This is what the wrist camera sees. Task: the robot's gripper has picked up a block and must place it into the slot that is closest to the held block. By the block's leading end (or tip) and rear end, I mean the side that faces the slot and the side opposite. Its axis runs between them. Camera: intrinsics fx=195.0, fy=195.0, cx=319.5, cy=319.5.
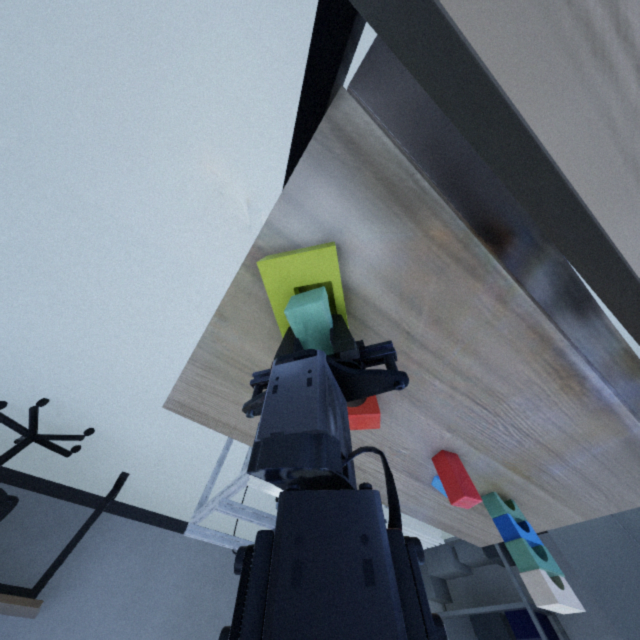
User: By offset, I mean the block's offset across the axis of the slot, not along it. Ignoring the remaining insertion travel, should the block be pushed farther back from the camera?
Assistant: No.
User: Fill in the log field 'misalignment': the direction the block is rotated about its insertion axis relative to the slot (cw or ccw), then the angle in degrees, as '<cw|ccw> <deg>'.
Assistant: ccw 8
